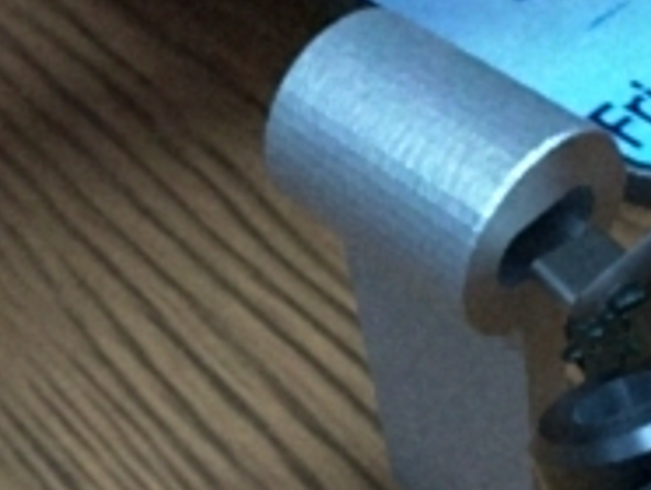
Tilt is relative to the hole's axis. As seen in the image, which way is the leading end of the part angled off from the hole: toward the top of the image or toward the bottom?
top

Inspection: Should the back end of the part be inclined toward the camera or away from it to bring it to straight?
The back end should be inclined 7° away from the camera.

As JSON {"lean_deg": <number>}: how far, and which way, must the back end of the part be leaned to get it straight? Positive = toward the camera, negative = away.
{"lean_deg": -7}
